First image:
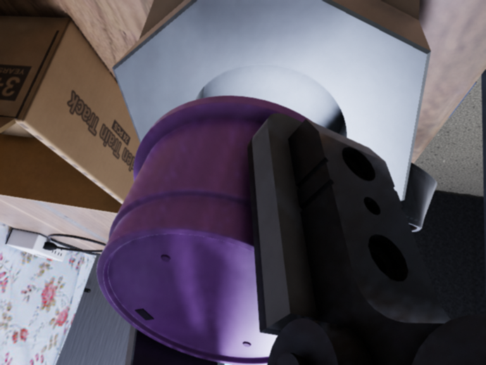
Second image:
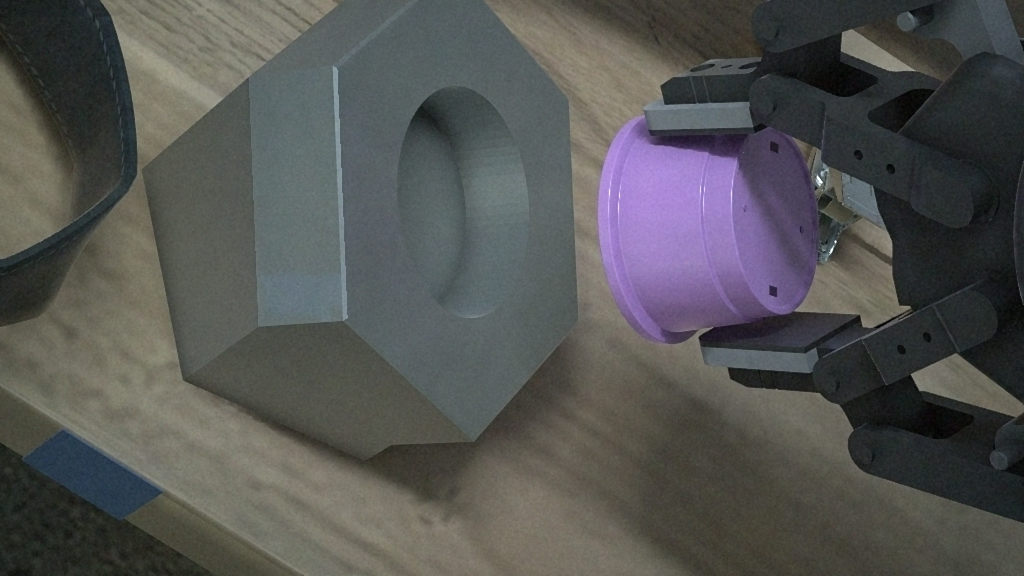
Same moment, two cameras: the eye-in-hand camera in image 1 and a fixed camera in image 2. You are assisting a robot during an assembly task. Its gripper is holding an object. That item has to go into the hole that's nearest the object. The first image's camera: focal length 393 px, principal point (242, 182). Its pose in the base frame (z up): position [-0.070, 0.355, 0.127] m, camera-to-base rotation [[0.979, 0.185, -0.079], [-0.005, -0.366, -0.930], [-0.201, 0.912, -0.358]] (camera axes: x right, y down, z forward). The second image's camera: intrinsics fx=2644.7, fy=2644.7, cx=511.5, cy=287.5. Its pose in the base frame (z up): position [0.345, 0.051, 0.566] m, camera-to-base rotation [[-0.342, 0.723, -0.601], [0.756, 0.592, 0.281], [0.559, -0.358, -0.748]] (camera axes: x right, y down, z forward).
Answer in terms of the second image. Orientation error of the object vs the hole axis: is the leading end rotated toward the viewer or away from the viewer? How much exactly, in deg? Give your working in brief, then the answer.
If it were straight, the object would be seen about 60° from end-on
It's seen about 61° from end-on
Its rear end leans 61 - 60 = 1° away from the viewer, so its leading end points toward the viewer
=> 1° toward
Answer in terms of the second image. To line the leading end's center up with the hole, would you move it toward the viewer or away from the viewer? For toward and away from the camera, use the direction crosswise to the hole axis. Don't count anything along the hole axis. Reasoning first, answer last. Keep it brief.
The second image: leading end at (655, 230), hole at (465, 201)
The first image: leading end at (243, 194), hole at (265, 138)
Let g be the gap along the axis, d the offset away from the second image's camera, and s the offset downward in the second image
s ≈ 11.5 mm
In the second image it looks 47.0 mm out along the axis: 0.83 g + 0.56 d - 0.01 s = 47.0
In the first image it looks 15.6 mm out along the axis: 0.59 g - 0.5 d - 0.64 s = 15.6
Solving: g = 48.9 mm, d = 11.7 mm
=> Toward
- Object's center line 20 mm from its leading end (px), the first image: (225, 254)
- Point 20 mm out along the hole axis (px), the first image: (257, 171)
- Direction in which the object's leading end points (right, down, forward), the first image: [0.20, -0.65, 0.73]
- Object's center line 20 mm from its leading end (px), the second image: (726, 223)
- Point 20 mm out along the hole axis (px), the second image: (530, 195)
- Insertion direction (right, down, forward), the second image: [-0.83, 0.06, 0.55]
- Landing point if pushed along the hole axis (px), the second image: (494, 243)
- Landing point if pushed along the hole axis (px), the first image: (268, 100)
